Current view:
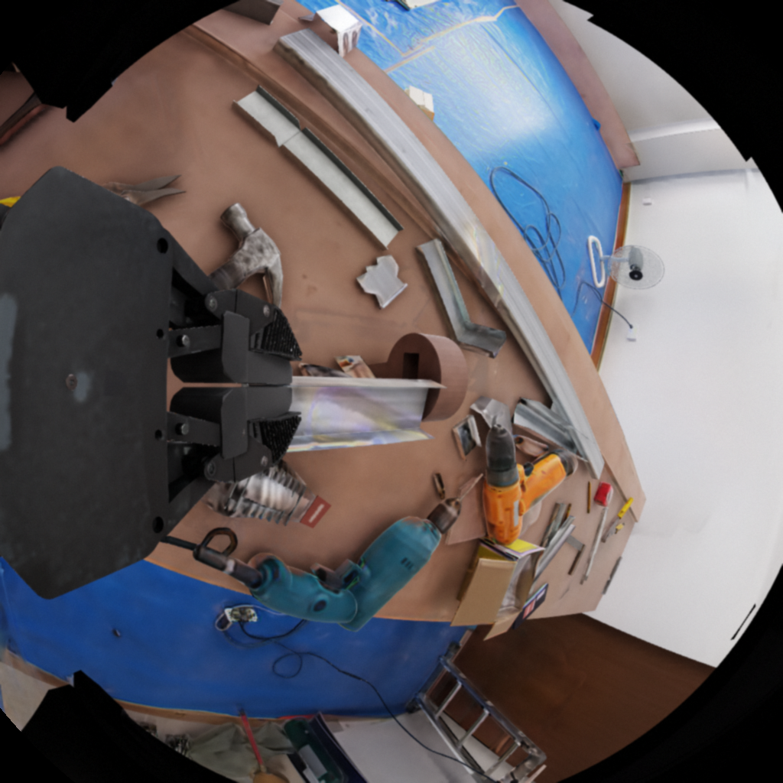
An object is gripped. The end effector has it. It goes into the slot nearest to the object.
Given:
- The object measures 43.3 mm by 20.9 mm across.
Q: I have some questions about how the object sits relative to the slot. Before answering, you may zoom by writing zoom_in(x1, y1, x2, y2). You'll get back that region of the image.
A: zoom_in(290, 310, 520, 540)
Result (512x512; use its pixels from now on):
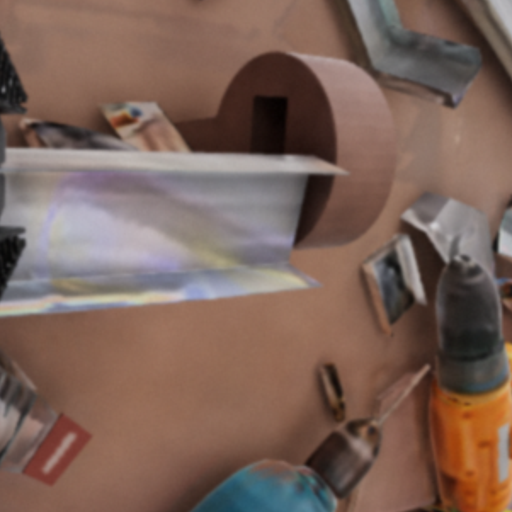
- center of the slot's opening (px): (266, 151)
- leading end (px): (317, 220)
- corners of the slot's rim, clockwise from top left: (253, 95), (287, 96), (280, 210), (247, 203)
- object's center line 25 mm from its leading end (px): (263, 222)
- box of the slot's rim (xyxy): [247, 95, 287, 210]
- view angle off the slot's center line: 52°
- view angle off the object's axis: 48°
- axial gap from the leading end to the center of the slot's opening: 1.8 mm
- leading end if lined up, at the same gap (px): (263, 151)
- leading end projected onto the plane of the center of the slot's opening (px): (320, 220)

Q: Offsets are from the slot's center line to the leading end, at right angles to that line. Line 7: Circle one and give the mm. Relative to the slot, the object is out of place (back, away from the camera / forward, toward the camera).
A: Forward, toward the camera, 31.5 mm

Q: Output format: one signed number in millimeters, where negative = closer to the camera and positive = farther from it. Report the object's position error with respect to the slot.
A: -31.5

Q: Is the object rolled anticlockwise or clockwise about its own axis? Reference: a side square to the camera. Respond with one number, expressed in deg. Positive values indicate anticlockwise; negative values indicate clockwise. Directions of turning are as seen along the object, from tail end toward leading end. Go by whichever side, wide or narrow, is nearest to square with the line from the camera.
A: -22

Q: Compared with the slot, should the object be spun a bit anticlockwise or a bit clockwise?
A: anticlockwise

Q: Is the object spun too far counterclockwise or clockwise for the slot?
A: Clockwise

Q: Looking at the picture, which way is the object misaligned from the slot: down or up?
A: Down

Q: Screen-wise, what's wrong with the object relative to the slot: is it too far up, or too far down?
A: It's too far down on the screen.
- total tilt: 0°
